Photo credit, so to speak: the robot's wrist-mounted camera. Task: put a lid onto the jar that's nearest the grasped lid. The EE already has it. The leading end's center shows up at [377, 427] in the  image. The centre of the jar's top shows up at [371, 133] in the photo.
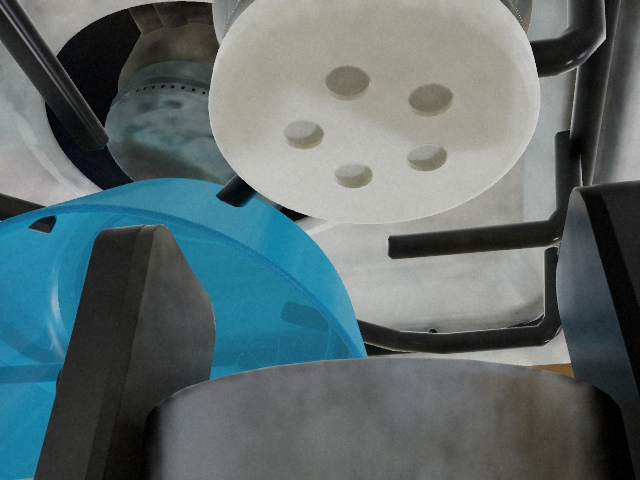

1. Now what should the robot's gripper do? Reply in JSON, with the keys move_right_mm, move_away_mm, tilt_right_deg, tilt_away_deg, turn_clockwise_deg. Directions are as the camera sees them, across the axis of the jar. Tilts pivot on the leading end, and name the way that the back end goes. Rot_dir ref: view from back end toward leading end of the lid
{"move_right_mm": 0.1, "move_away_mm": -4.5, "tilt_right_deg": -1, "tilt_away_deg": -7, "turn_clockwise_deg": 0}
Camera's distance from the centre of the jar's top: 8.3 cm
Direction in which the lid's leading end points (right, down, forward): [0.00, -0.88, 0.47]
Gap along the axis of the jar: 34.4 mm
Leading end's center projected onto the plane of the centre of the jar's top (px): [371, 158]
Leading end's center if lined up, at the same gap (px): [378, 410]
